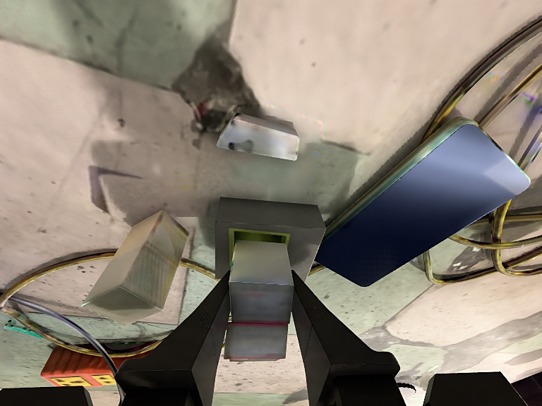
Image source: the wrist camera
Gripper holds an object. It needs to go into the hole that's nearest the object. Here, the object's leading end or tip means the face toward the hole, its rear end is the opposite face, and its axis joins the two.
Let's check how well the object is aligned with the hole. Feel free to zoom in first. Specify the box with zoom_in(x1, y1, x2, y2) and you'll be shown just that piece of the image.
zoom_in(190, 190, 350, 350)
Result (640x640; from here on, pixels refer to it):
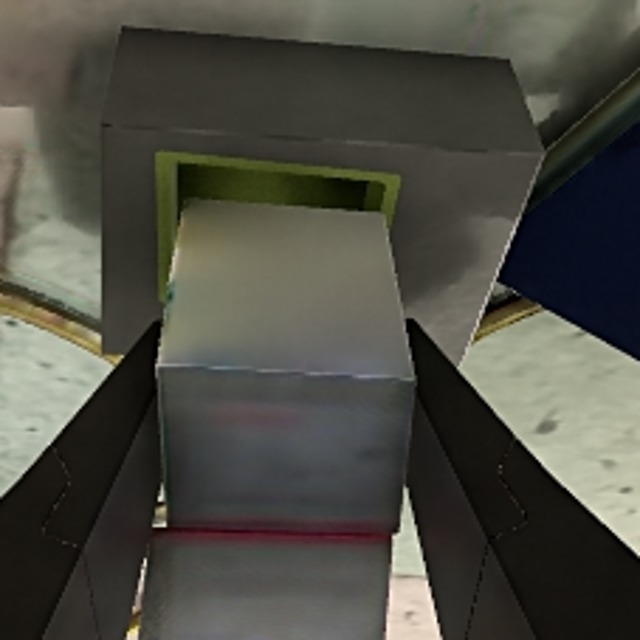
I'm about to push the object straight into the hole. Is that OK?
No. Swing the object's rear end 12 deg to the far side, pivoting on its leading end. Turn it 3 deg clockwise, as seen from its rear end. Move the object 1.9 mm left and 1.9 mm to the far side. Then push it straight in.
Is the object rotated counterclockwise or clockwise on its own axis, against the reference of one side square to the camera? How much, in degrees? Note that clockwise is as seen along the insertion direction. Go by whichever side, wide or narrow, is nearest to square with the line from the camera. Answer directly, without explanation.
clockwise, 3 deg
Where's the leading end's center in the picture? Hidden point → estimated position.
(283, 275)
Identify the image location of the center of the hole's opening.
(273, 238)
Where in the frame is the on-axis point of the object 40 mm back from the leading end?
(283, 444)
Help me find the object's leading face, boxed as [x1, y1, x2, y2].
[182, 196, 391, 347]
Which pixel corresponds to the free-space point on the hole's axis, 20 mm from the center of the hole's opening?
(274, 319)
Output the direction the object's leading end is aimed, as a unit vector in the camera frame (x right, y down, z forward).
[-0.04, -0.41, 0.91]
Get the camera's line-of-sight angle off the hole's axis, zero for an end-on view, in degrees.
48 deg
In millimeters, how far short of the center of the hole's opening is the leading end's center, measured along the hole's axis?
11.4 mm
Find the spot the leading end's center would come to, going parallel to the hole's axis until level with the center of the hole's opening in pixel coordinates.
(282, 231)
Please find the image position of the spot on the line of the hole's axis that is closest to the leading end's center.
(273, 282)
